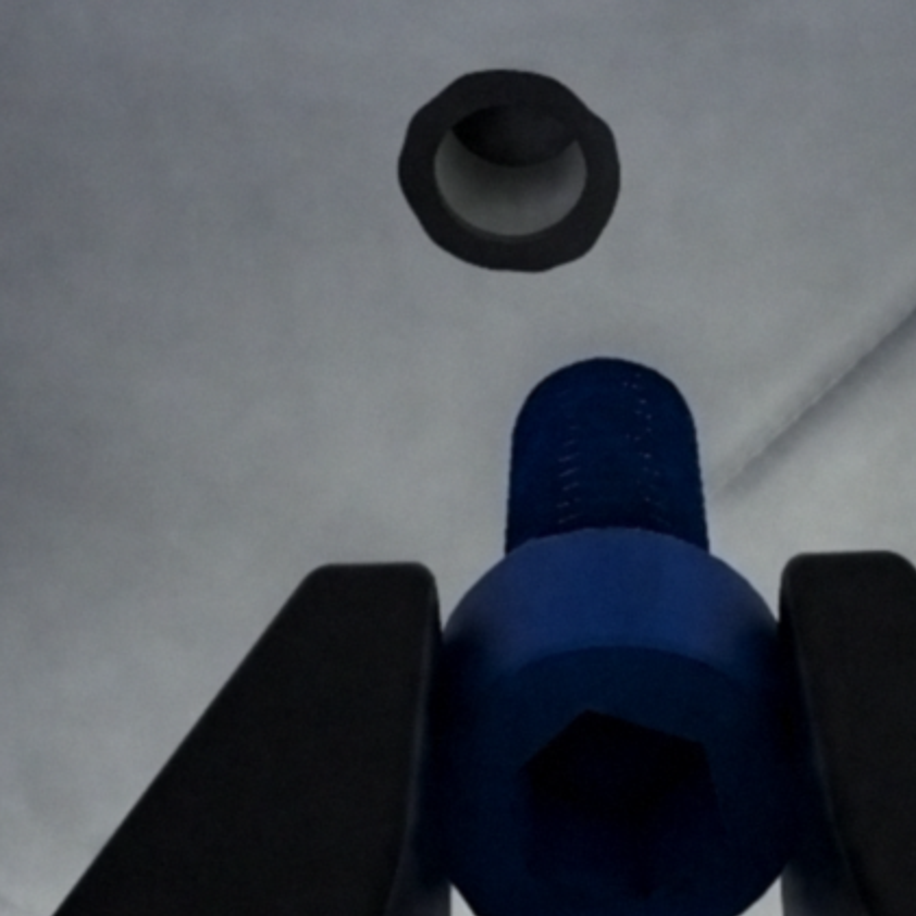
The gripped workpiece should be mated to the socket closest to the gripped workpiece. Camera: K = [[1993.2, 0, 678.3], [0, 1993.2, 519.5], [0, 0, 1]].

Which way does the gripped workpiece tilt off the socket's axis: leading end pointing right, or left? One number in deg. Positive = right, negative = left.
0
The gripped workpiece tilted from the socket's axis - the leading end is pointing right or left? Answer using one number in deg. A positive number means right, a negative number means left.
0
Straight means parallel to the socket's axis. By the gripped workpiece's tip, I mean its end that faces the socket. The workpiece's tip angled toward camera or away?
away
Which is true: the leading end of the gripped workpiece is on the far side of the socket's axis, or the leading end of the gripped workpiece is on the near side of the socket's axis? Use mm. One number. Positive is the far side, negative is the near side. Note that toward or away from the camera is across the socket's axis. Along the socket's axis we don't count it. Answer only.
-2.1
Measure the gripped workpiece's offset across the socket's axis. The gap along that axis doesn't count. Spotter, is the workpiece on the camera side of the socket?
Yes
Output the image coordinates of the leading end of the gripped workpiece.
(604, 434)
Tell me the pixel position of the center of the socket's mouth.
(510, 175)
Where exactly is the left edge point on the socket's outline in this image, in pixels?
(433, 172)
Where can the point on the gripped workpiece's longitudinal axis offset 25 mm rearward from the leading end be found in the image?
(613, 753)
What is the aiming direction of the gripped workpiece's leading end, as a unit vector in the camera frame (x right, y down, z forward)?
[-0.05, -0.48, 0.88]
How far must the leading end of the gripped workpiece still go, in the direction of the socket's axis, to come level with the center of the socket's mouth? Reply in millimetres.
29.5 mm
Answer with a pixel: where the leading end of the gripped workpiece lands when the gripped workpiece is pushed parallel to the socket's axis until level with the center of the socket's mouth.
(599, 145)
